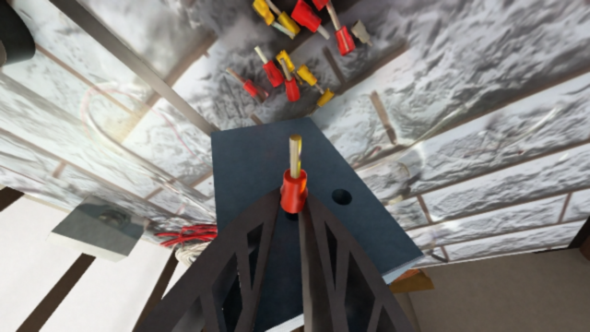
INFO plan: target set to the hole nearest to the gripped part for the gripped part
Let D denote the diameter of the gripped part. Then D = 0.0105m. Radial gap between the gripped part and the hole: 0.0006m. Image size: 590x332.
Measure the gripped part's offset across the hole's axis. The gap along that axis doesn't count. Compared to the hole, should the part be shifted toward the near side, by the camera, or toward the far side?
Toward the far side, 9.8 mm.
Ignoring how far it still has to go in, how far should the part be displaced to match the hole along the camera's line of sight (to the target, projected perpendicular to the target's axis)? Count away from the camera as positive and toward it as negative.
+9.8 mm
